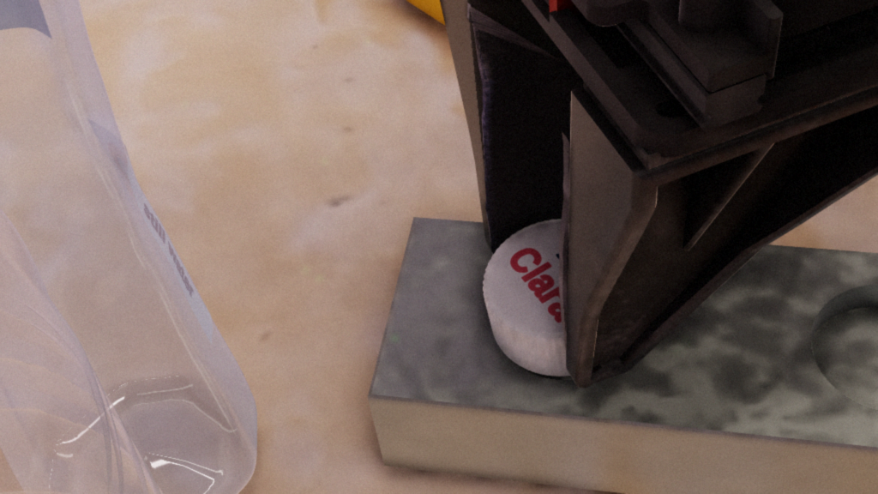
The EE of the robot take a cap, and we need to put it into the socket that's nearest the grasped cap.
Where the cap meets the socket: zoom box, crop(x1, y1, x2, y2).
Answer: crop(380, 140, 690, 450)
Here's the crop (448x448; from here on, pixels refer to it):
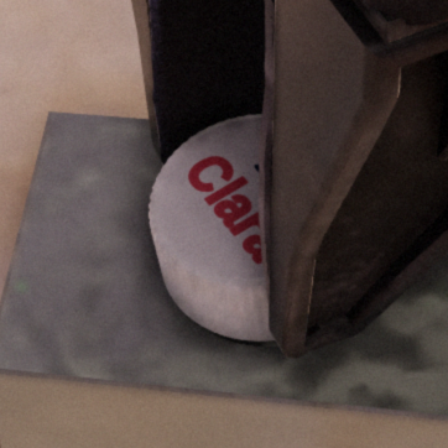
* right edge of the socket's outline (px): (379, 252)
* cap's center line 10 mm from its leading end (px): (258, 208)
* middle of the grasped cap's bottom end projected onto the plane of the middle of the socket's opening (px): (266, 256)
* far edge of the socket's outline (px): (266, 171)
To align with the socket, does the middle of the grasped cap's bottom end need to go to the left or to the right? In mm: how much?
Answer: 0 mm
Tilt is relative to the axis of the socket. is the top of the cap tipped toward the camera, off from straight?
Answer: yes
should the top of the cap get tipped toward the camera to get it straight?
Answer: no
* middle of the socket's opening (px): (269, 255)
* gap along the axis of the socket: 2 mm
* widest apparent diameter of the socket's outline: 219 px
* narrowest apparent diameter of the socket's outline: 174 px
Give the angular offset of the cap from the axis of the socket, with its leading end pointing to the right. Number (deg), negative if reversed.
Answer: 6
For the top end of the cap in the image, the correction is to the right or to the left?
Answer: right
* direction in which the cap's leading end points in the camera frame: [0.19, 0.60, 0.77]
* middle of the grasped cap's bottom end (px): (266, 249)
